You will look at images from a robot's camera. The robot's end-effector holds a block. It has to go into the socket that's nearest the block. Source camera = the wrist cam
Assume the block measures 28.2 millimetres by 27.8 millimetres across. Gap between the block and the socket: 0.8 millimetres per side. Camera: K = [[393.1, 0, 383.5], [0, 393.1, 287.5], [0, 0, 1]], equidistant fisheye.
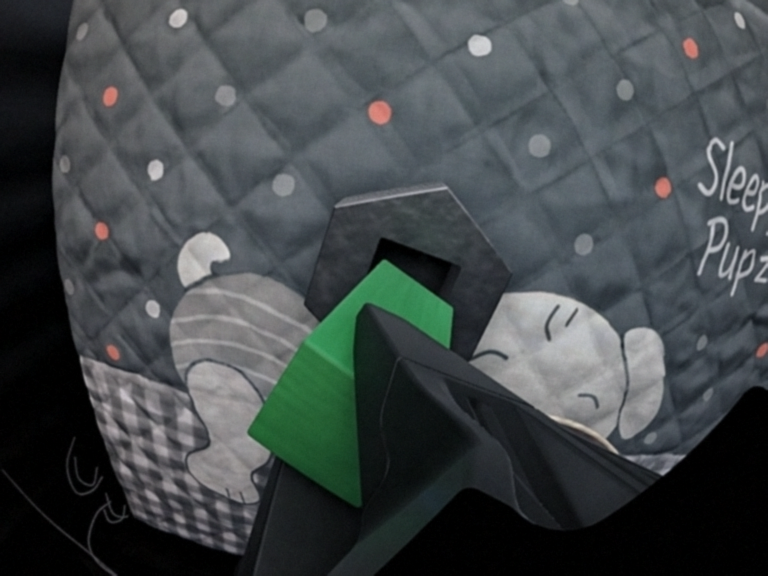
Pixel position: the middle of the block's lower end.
(395, 315)

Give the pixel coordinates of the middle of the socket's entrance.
(406, 289)

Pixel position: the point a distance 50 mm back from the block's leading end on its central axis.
(357, 389)

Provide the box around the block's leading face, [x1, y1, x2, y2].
[340, 257, 454, 367]

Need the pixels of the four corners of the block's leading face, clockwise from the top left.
(384, 257), (454, 308), (406, 367), (340, 321)

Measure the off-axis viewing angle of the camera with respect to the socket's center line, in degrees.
20°

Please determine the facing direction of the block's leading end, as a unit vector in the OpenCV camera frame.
[0.20, -0.27, 0.94]

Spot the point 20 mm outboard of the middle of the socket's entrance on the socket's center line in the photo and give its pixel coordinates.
(406, 312)

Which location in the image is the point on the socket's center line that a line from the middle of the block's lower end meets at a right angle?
(406, 298)

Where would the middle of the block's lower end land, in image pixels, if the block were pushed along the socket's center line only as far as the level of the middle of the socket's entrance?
(396, 305)

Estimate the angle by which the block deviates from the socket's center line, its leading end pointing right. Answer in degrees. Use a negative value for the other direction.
8

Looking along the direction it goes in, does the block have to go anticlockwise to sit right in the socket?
Yes

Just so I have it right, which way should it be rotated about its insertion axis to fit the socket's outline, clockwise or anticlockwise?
Anticlockwise

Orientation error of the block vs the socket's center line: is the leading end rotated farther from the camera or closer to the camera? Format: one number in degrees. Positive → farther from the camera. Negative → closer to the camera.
4

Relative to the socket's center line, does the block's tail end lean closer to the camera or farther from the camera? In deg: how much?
Closer, 4°

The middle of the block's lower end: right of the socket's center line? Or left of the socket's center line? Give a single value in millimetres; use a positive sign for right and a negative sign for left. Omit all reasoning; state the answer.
-3

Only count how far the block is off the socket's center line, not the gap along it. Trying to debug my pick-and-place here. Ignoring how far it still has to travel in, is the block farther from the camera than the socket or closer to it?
Farther

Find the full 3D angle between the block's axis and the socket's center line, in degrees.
9°
